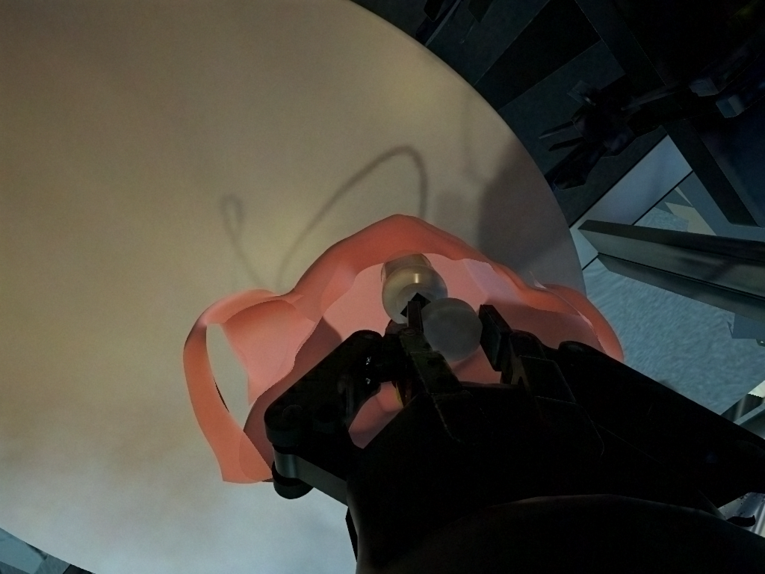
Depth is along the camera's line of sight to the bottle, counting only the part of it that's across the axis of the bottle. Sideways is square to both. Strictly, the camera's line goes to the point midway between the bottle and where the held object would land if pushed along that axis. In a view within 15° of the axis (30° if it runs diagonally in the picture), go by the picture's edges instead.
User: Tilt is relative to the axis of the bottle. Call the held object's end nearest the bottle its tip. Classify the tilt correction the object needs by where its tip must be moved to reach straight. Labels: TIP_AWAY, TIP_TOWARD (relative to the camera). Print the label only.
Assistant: TIP_AWAY

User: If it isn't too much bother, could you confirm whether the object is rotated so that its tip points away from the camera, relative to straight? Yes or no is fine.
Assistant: No

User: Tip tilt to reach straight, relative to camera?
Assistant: 5° away from the camera.

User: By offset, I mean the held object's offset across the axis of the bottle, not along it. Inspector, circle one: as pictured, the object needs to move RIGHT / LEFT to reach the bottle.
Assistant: Left
